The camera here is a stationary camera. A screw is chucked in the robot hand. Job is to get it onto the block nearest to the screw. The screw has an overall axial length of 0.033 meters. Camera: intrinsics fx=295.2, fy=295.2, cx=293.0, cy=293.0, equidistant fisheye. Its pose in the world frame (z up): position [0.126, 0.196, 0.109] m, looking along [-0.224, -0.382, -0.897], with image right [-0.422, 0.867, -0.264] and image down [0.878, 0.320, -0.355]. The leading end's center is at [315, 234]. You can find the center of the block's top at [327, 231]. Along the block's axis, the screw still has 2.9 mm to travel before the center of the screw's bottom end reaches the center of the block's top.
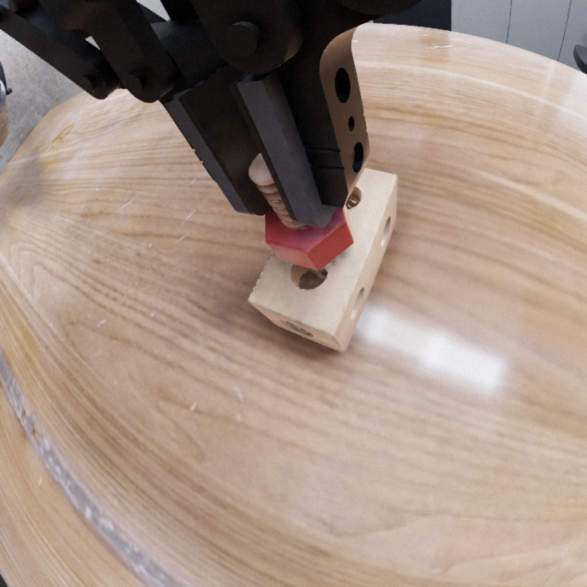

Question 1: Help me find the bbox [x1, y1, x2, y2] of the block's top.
[245, 159, 398, 336]

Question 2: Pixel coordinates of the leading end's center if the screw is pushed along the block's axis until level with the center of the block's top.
[317, 239]

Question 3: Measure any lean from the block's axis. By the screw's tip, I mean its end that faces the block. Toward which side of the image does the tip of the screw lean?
Right

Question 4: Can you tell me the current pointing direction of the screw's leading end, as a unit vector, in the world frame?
[-0.03, 0.10, -0.99]

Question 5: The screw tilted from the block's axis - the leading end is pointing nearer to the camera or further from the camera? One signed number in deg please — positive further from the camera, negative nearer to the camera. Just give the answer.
-2

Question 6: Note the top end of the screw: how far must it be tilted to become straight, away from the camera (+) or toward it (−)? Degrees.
-2°

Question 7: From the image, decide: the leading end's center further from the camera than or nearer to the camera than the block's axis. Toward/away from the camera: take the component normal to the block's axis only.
nearer

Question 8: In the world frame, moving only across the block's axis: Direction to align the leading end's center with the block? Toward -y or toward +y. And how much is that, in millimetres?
+y, 2.1 mm

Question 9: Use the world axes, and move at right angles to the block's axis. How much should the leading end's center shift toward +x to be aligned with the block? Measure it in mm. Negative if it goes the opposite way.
-3.9
